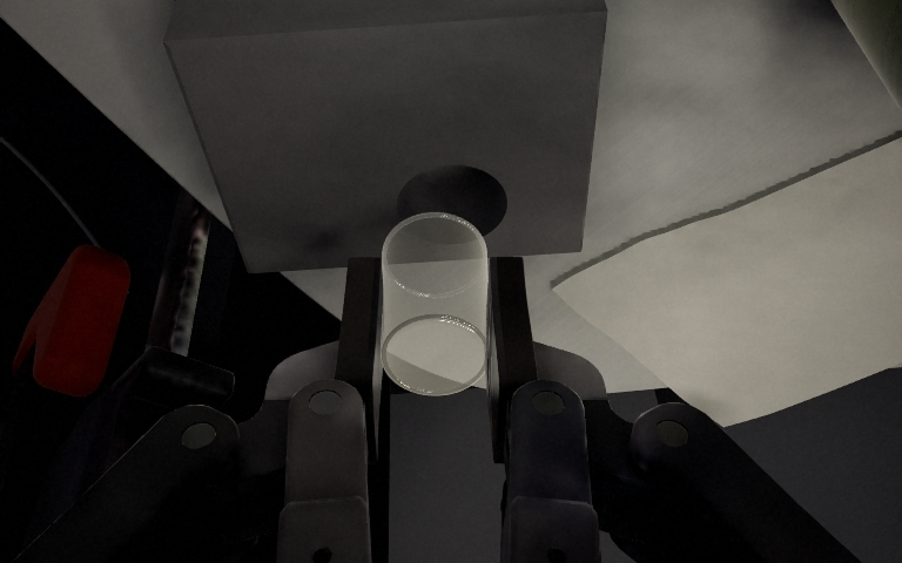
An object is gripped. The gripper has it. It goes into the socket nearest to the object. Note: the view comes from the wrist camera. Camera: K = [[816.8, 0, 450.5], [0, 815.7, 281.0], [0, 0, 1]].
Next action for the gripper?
Swing the object's tail end 11° away from the camera, pivoting on its leading end. Shift the object 4.5 mm right and 8.8 mm towards the camera. Then push it straight in.
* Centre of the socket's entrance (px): [452, 206]
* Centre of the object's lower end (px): [434, 255]
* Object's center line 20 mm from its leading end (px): [435, 312]
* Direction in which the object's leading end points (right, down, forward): [-0.03, -0.62, 0.78]
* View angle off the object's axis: 37°
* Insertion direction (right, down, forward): [-0.04, -0.76, 0.64]
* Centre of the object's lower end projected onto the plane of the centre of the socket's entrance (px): [433, 234]
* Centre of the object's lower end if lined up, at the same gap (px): [453, 228]
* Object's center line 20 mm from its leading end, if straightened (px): [437, 325]
